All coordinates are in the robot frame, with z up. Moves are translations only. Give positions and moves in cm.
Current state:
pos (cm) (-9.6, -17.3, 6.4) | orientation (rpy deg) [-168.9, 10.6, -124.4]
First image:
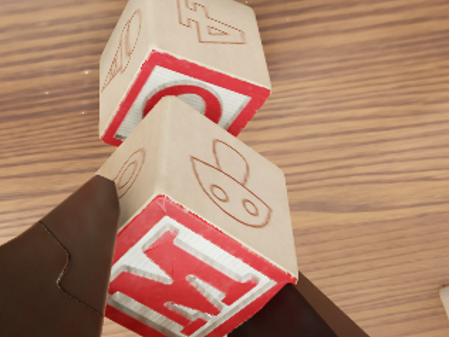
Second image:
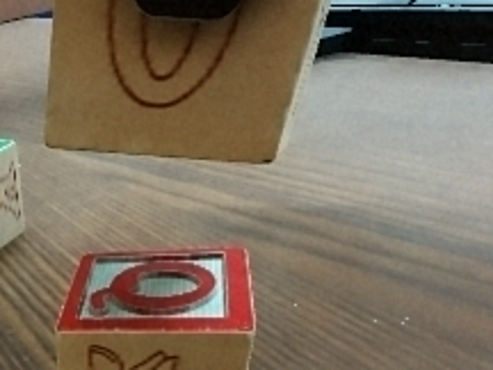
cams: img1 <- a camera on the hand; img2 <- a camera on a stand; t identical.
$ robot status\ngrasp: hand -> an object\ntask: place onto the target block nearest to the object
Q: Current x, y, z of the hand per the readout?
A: (-9.6, -17.3, 6.4)
